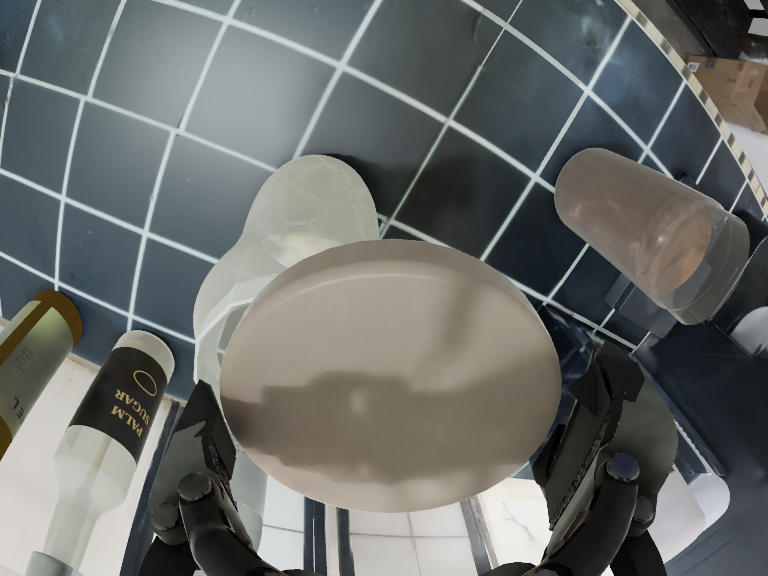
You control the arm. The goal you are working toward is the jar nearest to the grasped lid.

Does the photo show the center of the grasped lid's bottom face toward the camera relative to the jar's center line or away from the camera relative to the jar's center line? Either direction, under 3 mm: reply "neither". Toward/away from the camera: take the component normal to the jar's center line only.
toward

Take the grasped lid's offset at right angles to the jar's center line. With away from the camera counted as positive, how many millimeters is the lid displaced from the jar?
-7.5 mm

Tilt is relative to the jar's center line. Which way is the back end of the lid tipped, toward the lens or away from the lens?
Toward the lens

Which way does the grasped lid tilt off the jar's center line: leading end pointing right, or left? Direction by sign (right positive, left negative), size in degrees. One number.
7

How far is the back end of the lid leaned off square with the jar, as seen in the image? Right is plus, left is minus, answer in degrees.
-7°
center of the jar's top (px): (295, 383)
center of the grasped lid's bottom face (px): (390, 389)
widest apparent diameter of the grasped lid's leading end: 310 px
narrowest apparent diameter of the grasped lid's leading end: 241 px
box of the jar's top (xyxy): [193, 292, 400, 447]
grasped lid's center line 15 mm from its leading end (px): (390, 422)
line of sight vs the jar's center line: 44 degrees
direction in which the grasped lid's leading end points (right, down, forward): [0.01, -0.45, 0.89]
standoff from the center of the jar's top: 12.3 mm
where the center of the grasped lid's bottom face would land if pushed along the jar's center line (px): (386, 365)
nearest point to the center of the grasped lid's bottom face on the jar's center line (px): (293, 408)
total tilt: 8 degrees
